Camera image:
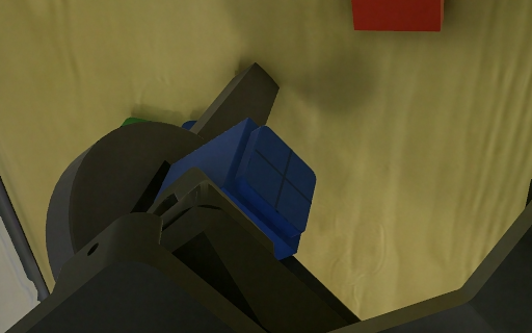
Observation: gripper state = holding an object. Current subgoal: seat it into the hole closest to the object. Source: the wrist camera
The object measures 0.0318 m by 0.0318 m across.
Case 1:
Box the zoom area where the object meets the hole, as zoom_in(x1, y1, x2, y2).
zoom_in(60, 50, 340, 330)
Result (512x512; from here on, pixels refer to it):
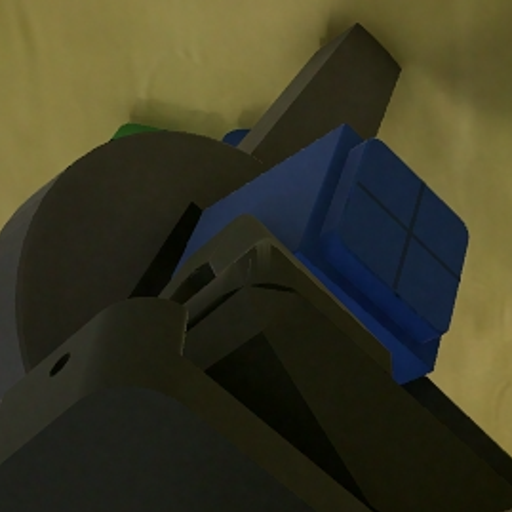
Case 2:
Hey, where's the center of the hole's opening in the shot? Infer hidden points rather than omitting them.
x=221, y=329
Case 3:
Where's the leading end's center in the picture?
x=238, y=322
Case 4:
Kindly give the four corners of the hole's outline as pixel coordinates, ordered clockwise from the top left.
x=191, y=200, x=323, y=321, x=252, y=466, x=100, y=339
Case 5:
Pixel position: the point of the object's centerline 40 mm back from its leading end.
x=395, y=240
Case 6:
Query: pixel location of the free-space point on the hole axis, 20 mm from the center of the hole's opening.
x=286, y=296
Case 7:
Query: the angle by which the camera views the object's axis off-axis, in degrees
46°
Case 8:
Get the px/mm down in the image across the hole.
5.3
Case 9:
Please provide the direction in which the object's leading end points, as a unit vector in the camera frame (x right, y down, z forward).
[-0.72, 0.39, 0.58]
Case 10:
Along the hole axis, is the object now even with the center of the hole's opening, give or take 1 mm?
No
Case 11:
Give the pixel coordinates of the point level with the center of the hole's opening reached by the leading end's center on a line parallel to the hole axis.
x=220, y=331
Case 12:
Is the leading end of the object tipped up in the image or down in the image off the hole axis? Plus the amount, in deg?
0°
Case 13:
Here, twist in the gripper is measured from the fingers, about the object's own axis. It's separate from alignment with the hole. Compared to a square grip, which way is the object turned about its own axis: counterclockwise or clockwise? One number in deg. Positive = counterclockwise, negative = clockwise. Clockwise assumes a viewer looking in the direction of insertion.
1
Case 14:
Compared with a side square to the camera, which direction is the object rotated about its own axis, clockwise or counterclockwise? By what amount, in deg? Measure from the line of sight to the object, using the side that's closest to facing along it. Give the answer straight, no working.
Counterclockwise, 31°
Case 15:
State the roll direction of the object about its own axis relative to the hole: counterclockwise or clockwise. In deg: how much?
Counterclockwise, 4°
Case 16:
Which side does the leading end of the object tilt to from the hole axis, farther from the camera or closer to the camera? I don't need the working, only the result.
Closer
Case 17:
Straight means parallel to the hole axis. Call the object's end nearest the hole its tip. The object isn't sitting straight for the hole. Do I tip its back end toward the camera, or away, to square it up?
Toward
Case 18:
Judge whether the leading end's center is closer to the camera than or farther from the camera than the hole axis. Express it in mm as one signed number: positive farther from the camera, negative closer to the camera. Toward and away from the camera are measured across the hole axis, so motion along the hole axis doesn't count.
-0.3
